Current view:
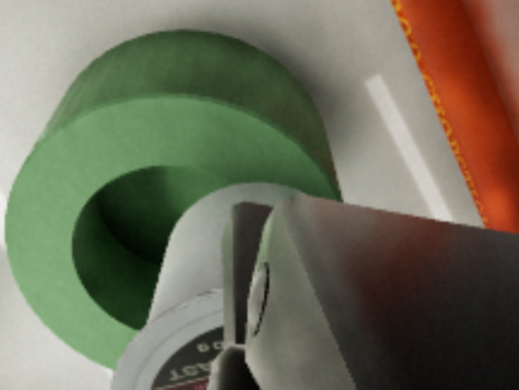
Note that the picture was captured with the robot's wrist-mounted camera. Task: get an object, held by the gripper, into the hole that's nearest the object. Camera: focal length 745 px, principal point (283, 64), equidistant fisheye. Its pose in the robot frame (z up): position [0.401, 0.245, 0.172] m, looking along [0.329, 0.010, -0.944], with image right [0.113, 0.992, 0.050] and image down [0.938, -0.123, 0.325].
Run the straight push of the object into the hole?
Not yet. Swing the object's rear end 2 degrees to the left, pivoting on its leading end. Move the object 16.5 mm to the left and 2.3 mm further from the camera. Then push it straight in.

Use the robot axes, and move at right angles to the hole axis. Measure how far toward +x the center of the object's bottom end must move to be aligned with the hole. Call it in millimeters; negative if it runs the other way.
-1.1

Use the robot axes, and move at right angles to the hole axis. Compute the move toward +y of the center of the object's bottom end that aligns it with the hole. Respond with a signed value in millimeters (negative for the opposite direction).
-16.7

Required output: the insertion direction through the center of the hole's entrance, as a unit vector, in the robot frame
[0.00, 0.00, -1.00]

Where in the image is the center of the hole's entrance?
(174, 258)

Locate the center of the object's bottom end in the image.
(255, 256)

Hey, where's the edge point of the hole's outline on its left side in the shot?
(71, 250)

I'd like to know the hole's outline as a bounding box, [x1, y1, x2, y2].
[72, 165, 279, 338]

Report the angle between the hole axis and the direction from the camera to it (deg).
34 degrees

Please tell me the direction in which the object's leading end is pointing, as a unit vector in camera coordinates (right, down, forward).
[-0.09, -0.33, 0.94]

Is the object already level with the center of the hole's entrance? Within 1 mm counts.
yes

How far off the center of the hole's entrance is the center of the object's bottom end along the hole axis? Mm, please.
0.8 mm

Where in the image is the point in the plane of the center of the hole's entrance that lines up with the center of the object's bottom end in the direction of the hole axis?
(255, 254)
